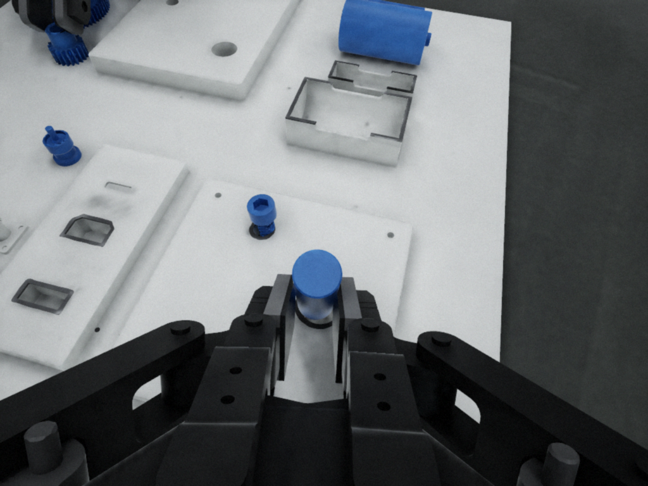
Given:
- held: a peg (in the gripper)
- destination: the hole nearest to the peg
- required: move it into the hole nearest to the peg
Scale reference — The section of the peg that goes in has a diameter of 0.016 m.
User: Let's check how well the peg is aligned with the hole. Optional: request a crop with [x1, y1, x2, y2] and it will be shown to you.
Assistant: [240, 180, 420, 360]
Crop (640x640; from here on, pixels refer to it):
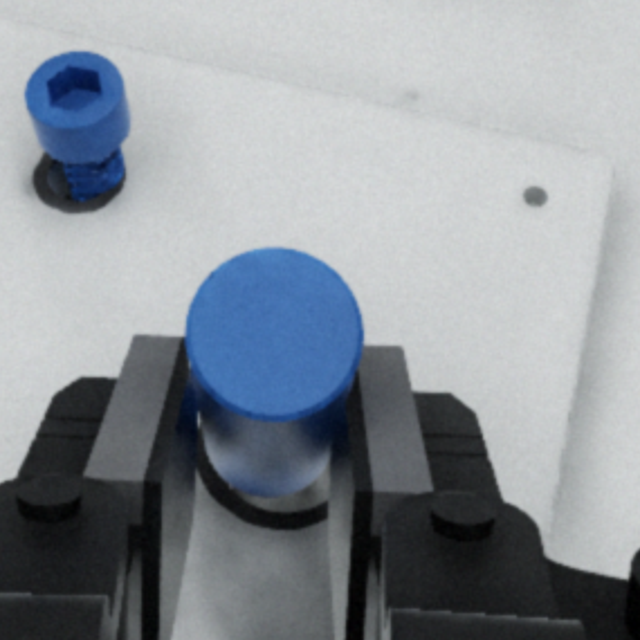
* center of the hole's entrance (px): (285, 445)
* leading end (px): (269, 432)
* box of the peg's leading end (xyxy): [204, 367, 335, 498]
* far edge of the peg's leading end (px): (272, 367)
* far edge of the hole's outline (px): (287, 381)
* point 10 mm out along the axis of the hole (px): (286, 410)
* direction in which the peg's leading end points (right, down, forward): [-0.02, 0.31, 0.95]
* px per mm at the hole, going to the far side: 7.5
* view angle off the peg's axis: 10.2°
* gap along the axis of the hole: 3.2 mm
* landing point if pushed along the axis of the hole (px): (269, 443)

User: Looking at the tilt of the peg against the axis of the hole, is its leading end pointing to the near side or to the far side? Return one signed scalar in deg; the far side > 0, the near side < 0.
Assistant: +14.7

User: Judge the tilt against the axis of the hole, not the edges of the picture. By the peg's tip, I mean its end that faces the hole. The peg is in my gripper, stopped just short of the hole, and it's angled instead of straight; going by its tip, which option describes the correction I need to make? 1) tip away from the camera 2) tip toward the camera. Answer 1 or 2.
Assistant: 2
